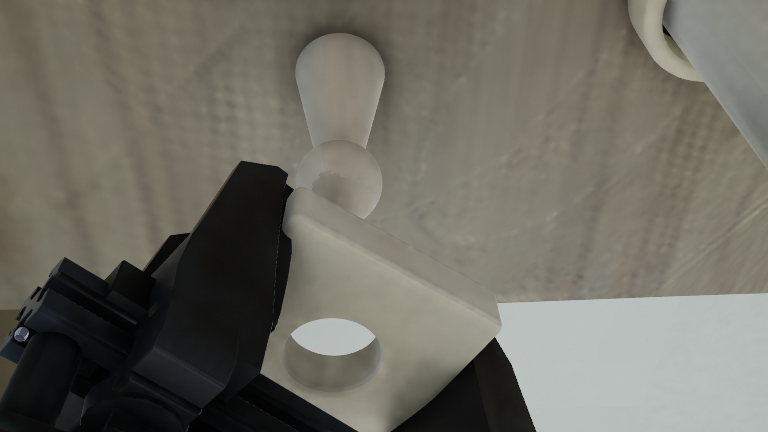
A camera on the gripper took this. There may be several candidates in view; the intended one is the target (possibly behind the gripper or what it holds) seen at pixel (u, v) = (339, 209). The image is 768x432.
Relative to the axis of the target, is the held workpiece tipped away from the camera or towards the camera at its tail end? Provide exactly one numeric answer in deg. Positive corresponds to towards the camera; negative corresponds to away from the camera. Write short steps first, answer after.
Leading end at (335, 320)
10 mm back along its center line: (334, 357)
If it were straight, that would be at (334, 361)
The difference has a component of 3.1 px towards the camera
At about 3.7 px/mm, that's 3.1 / 3.7 = 0.8 mm
Its tail end leans asin(0.8 / 10) = 5° that way, so its leading end points away from the camera
So: 5

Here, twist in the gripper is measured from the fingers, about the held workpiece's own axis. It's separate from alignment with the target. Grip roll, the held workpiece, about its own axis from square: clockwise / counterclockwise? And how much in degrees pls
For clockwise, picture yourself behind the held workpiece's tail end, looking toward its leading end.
Counterclockwise, 9 deg

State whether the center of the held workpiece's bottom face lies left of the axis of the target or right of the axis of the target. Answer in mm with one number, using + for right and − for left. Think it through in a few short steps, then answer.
Leading end at (335, 320), target at (339, 209)
Gap along the axis ≈ 33.5 mm
Pushed straight on, it lands at (336, 209)
Its miss has a component of 2.3 px left
Scale that way ≈ 4.52 px/mm
Offset = 2.3 / 4.52 = 0.5 mm
So: -0.5

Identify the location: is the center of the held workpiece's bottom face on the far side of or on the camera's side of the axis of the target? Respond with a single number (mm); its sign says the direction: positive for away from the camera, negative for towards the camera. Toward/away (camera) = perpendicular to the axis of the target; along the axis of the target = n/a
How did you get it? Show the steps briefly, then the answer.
Leading end at (335, 320), target at (339, 209)
Gap along the axis ≈ 33.5 mm
Pushed straight on, it lands at (336, 209)
Its miss has a component of 0.0 px towards the camera
Scale that way ≈ 3.53 px/mm
Offset = 0.0 / 3.53 = 0.0 mm
So: 0.0

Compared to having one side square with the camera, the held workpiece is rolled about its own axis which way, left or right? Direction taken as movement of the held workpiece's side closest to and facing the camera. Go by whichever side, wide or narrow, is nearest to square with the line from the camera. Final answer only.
Right
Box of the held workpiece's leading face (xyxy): [177, 180, 500, 430]
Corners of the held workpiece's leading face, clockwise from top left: (298, 180), (500, 288), (364, 430), (177, 350)
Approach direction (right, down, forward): [-0.04, -0.63, 0.77]
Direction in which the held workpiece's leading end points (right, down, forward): [-0.03, -0.56, 0.83]
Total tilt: 5 deg
